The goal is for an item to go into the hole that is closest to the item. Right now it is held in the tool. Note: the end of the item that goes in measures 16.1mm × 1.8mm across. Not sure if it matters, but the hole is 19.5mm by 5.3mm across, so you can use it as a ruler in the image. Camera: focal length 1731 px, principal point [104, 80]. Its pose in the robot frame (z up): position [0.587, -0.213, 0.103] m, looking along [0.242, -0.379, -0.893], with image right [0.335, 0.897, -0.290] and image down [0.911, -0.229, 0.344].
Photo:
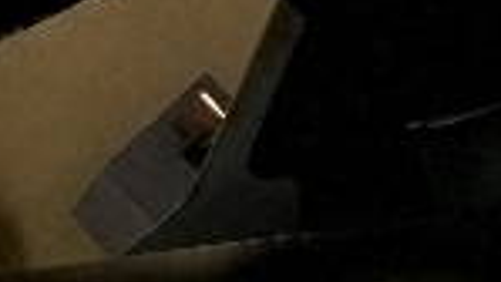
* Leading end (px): [203, 158]
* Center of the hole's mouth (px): [230, 182]
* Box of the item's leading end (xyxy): [167, 120, 239, 195]
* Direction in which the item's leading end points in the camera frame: [-0.12, 0.18, 0.98]
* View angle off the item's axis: 13°
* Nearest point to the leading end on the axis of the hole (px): [232, 181]
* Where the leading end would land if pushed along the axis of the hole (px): [201, 159]
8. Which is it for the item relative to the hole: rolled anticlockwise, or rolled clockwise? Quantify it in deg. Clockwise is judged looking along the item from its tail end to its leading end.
1° anticlockwise
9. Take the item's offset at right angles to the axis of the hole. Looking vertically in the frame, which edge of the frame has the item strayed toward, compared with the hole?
The top edge
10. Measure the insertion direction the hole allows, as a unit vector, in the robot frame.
[0.38, -0.52, -0.76]
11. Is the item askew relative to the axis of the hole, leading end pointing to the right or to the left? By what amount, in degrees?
Hard to tell from this view: probably between 13° left and 20° right. A closer look or another angle would help.
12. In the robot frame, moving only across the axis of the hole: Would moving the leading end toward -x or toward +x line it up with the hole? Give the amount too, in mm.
4.9 mm +x
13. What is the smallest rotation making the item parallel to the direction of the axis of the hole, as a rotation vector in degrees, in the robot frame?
[0, -1, 1]
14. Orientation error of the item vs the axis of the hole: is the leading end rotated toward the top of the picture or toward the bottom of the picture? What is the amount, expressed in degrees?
Can't tell exactly from this view: somewhere between 29° up and 4° down. A closer look or another angle would help.
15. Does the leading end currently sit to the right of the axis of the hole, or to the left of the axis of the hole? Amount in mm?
4.7 mm left
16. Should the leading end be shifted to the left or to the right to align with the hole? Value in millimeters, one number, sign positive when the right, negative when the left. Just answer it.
4.7
